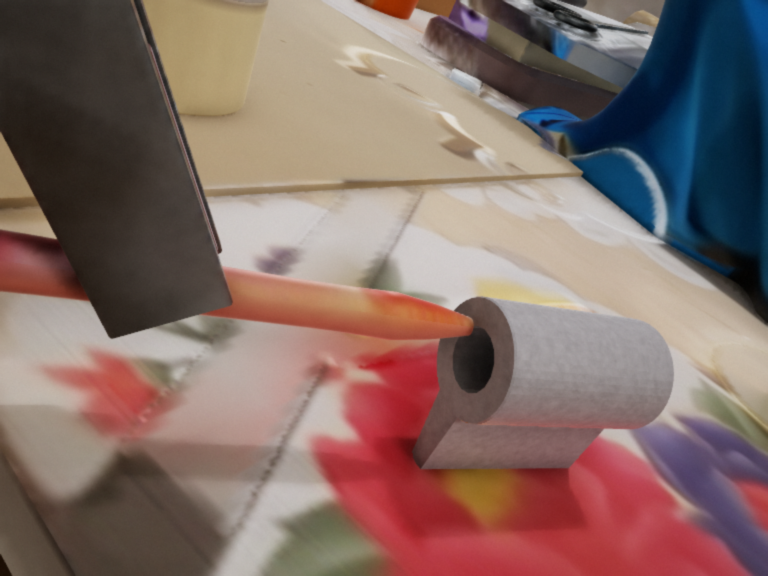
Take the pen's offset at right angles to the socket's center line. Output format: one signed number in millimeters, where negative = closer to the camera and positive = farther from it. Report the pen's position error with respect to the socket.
1.1
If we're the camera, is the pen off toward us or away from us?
away from us
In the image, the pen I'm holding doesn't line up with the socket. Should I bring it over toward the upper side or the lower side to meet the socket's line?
lower
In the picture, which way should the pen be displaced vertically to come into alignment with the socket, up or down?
Down
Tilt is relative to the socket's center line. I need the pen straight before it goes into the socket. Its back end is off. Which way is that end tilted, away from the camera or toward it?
Away from the camera.
